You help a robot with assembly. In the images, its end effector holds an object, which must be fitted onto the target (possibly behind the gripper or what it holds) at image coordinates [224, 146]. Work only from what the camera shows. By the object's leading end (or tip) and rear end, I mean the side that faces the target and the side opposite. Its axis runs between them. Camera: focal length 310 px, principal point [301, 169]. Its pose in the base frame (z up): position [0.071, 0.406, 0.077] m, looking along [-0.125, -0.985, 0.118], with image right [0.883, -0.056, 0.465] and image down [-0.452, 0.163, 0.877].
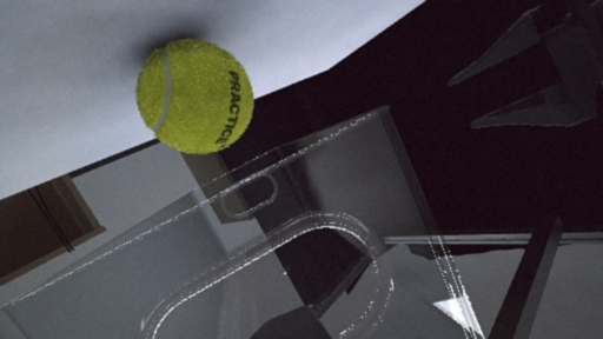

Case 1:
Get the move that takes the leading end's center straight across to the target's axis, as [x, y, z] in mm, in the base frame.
[3.3, -5.3, 0.0]
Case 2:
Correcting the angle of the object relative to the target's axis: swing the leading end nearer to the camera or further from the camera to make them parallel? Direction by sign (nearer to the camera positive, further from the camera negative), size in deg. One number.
0
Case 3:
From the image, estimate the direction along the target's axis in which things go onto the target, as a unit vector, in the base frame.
[0.00, 0.00, -1.00]
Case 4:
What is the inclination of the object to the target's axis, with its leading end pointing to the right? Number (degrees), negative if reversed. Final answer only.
+1
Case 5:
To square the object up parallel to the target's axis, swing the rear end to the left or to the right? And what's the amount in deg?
right, 1°
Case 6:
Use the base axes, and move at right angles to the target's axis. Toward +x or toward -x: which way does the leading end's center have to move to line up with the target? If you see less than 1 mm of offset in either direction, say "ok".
+x
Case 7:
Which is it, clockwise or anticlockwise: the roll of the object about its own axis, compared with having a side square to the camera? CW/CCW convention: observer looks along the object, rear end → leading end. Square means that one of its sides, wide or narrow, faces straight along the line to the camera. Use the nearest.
anticlockwise
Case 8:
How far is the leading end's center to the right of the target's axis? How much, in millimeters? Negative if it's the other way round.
-5
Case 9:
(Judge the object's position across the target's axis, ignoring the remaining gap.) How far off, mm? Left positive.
5 mm
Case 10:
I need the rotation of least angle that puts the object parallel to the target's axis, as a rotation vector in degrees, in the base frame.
[0, 1, 0]
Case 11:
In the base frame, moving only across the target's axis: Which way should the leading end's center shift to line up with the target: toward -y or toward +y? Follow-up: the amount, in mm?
Can't tell exactly from this view: probably between 8 mm -y and 2 mm +y. A closer look or another angle would help.
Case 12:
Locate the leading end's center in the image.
[230, 174]
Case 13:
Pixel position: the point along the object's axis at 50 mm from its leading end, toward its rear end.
[268, 244]
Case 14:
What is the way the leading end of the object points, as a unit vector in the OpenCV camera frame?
[-0.46, -0.88, -0.11]
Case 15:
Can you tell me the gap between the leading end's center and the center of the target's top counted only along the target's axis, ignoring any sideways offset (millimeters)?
16 mm
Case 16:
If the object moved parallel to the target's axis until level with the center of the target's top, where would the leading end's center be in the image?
[216, 150]
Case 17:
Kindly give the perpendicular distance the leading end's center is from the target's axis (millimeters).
6 mm
